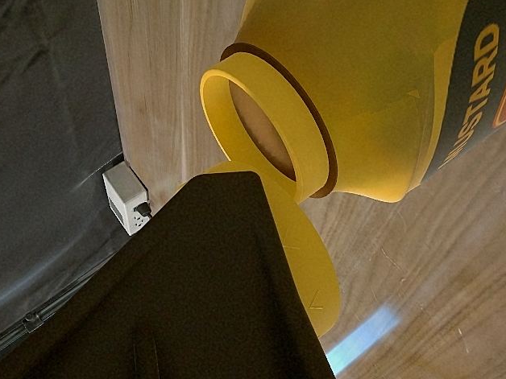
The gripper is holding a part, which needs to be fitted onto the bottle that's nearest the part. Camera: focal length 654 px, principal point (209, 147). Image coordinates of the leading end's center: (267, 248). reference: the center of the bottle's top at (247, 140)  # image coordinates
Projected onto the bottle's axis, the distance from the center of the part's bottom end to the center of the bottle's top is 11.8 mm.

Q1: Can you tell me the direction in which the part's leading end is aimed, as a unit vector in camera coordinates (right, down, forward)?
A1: [0.77, -0.43, 0.46]

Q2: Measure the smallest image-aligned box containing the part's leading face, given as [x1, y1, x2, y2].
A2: [205, 160, 341, 333]

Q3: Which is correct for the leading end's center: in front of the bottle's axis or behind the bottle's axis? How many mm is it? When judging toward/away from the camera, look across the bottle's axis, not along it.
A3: in front, 4.3 mm

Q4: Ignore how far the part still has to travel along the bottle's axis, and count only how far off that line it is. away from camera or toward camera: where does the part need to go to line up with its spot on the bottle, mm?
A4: away from camera, 4.3 mm

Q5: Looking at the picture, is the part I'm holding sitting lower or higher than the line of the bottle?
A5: lower

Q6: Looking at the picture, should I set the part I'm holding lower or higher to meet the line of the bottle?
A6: higher

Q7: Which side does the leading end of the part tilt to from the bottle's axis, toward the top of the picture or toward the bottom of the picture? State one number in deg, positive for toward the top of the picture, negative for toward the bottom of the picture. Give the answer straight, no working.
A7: -2.4

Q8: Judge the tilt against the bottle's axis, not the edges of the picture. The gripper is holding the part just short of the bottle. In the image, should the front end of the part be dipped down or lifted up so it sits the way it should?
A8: up

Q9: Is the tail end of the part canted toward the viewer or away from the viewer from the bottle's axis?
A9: toward

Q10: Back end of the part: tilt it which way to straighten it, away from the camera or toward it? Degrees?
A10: Away from the camera, 9.5°

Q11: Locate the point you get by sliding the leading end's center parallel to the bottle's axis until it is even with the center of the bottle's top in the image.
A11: (309, 216)
